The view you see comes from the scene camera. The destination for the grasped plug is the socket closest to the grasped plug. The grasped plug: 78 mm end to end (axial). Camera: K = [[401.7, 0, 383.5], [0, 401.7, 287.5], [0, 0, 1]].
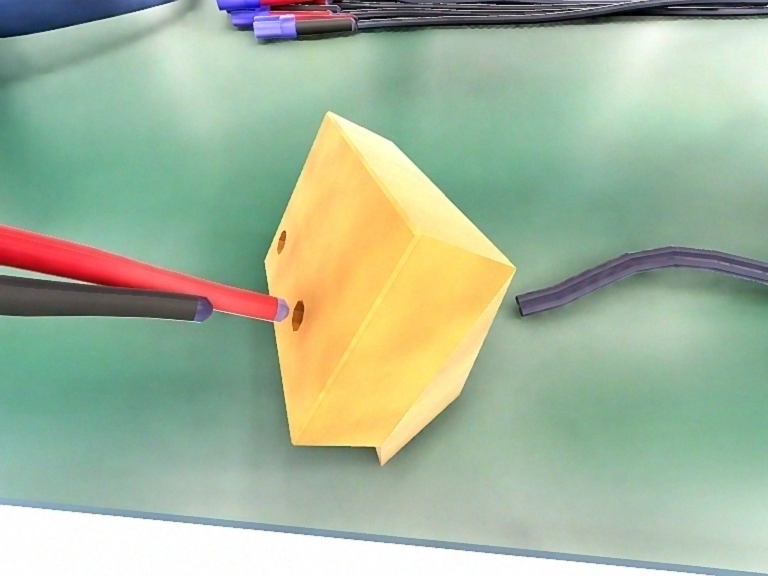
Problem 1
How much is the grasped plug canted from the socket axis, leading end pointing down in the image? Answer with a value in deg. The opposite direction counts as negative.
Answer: -1
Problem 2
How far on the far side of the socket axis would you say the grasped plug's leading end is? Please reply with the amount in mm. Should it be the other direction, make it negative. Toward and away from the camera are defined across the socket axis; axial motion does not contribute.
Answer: -4.9
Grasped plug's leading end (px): (288, 311)
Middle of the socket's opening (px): (297, 315)
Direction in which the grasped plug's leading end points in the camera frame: [0.84, 0.19, 0.51]
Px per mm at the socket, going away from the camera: 1.5
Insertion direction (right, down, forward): [0.83, 0.22, 0.51]
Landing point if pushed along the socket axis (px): (305, 315)
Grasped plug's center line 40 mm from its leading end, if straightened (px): (53, 266)
